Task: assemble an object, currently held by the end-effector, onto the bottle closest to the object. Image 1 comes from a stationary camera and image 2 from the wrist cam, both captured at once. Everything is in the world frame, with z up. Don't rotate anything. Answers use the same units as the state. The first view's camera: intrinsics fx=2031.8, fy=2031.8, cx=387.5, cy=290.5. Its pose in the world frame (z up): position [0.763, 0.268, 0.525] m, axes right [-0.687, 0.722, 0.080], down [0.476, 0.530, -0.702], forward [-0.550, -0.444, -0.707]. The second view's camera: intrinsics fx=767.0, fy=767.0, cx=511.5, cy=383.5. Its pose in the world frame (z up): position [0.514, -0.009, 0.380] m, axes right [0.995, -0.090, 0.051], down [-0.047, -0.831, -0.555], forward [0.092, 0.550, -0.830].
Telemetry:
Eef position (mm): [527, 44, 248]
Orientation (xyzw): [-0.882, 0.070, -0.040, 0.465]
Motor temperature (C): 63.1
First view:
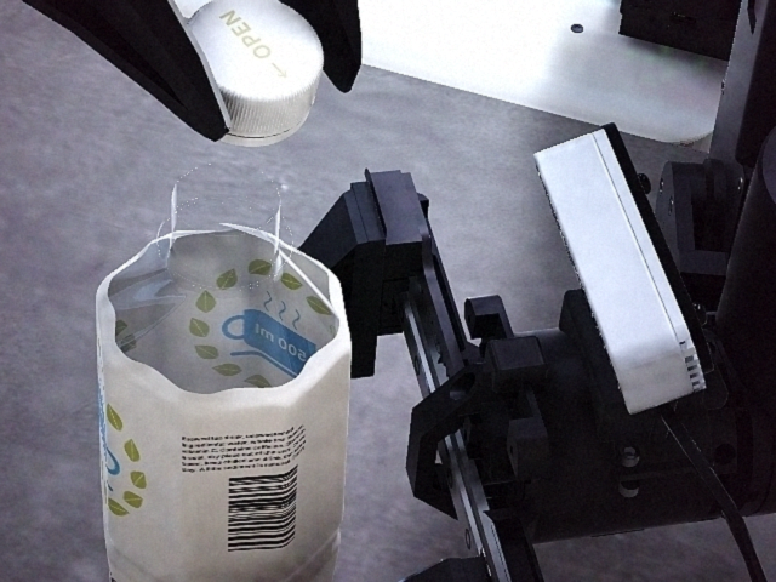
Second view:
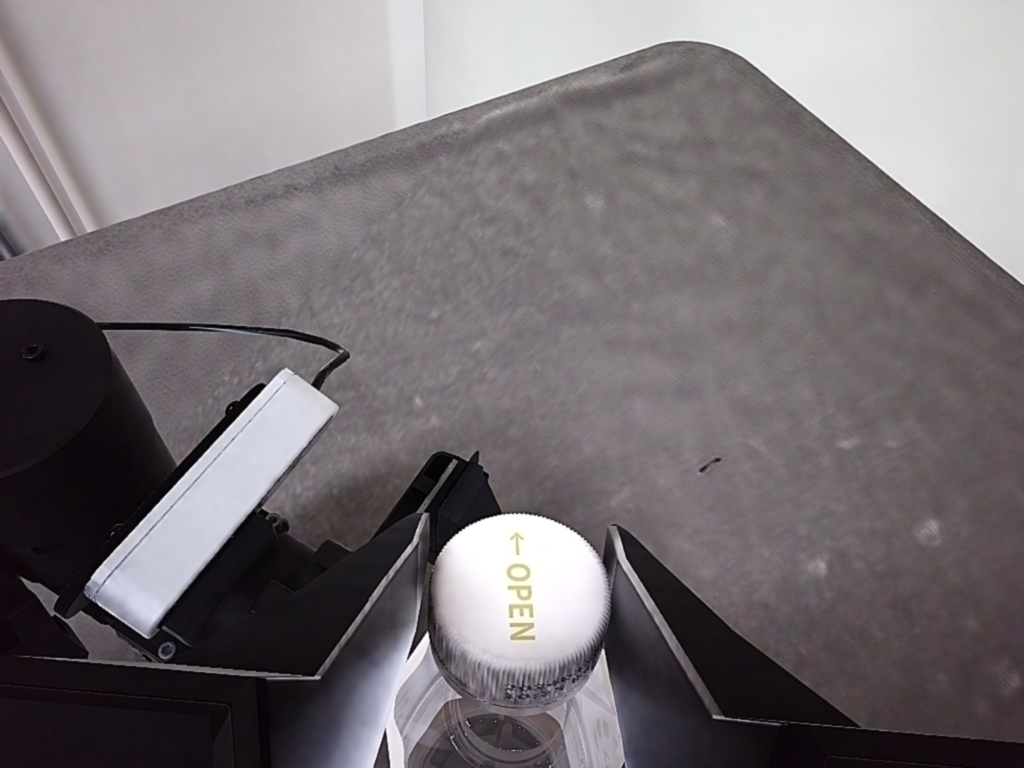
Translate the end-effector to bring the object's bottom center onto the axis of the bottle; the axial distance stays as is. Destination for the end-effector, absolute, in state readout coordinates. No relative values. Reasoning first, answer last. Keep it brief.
Now at [527, 44, 248]
Move by [2, -2, 0]
x: 527 + 2 = 529
y: 44 - 2 = 42
z: 248 + 0 = 248
So: [529, 42, 248]
